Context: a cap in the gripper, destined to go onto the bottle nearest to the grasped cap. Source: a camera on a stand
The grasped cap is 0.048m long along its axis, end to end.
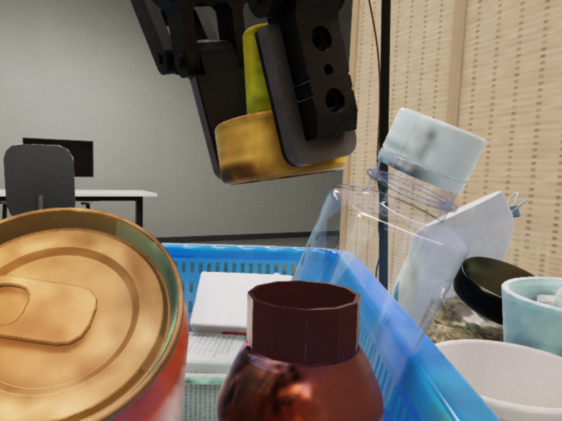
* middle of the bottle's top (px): [304, 293]
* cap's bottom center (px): [284, 177]
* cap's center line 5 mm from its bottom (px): [282, 162]
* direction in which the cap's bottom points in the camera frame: [0.14, 0.99, 0.05]
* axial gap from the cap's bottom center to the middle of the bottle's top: 3.60 cm
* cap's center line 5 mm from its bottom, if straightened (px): [285, 162]
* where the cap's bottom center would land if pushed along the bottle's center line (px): [281, 285]
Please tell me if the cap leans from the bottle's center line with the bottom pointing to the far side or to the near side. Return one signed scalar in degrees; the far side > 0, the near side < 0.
-1
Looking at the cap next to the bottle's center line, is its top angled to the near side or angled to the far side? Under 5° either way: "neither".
neither
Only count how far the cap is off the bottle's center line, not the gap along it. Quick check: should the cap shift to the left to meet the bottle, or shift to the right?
It should shift to the right.
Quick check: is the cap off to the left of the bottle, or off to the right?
It's off to the left.
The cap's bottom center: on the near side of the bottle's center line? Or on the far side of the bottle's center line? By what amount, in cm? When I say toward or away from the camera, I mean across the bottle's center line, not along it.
far side, 0.95 cm
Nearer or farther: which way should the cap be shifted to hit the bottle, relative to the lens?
Nearer
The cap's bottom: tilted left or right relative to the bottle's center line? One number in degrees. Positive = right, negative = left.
9
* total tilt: 9°
